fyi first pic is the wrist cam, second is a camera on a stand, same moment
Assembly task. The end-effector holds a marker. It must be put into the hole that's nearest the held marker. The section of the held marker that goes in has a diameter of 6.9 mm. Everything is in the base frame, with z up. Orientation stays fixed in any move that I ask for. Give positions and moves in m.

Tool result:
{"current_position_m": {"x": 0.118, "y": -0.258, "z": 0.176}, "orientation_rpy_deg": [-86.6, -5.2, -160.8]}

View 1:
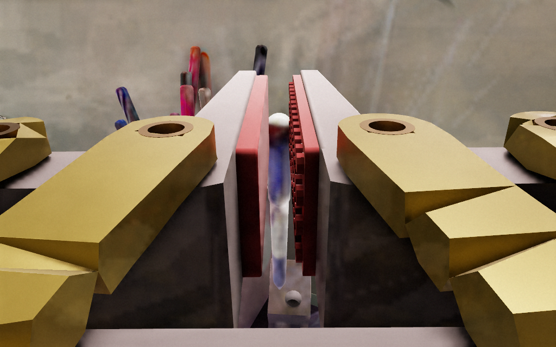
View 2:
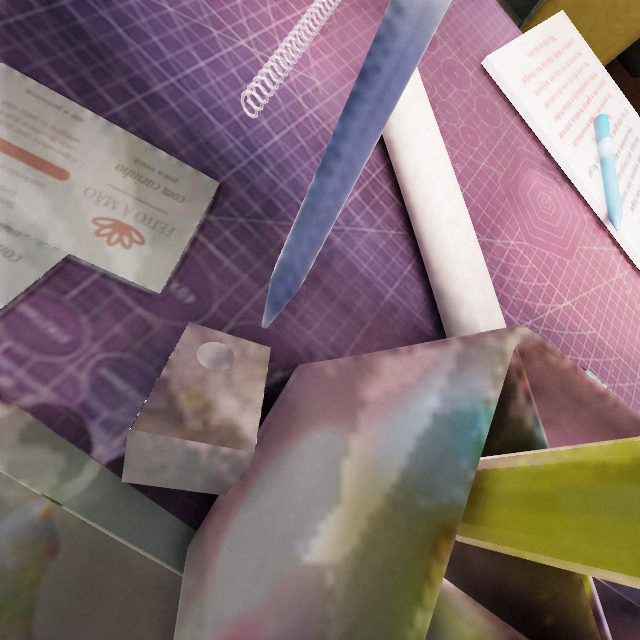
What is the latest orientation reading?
[-86.6, -5.2, -160.8]
